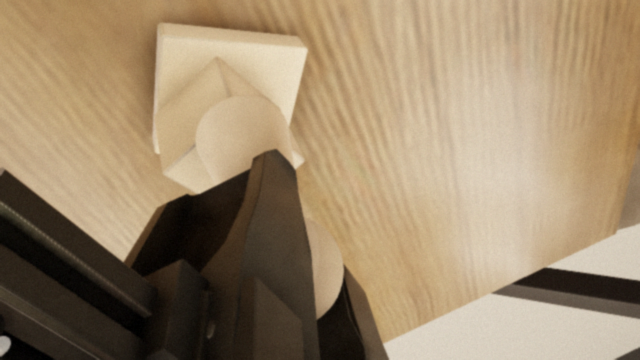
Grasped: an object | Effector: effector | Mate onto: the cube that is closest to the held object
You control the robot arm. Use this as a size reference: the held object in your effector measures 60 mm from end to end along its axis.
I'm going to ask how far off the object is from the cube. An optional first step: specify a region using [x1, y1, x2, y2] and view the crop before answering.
[100, 0, 400, 300]
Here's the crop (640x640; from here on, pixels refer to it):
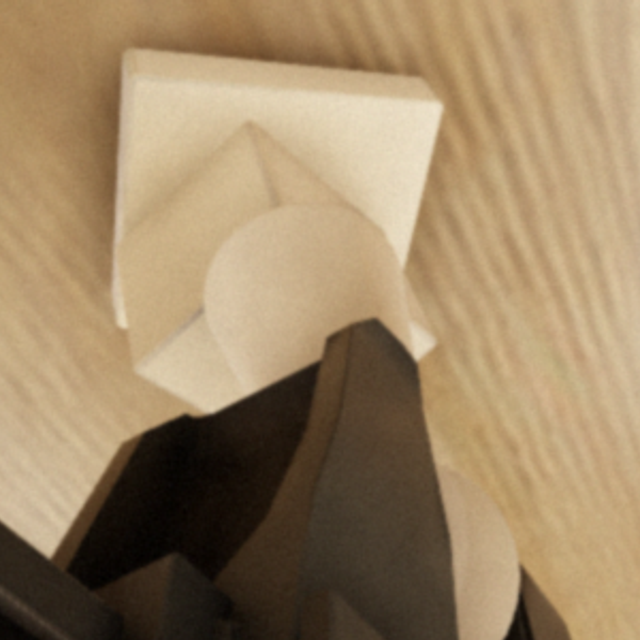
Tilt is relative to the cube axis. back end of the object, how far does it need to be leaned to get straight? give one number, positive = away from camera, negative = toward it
+7°
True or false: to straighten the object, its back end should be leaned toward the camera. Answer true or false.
false
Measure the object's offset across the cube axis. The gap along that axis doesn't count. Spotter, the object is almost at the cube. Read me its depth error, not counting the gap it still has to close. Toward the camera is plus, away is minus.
+15.3 mm
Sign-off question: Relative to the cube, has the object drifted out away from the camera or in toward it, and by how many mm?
In toward the camera, 15.3 mm
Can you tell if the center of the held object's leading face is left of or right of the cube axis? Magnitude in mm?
Right, 4.1 mm
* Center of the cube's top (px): (293, 358)
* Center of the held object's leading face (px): (305, 292)
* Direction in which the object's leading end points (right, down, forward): [-0.28, -0.55, 0.78]
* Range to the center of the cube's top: 14.7 cm
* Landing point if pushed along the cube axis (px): (294, 262)
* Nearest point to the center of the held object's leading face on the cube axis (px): (302, 389)
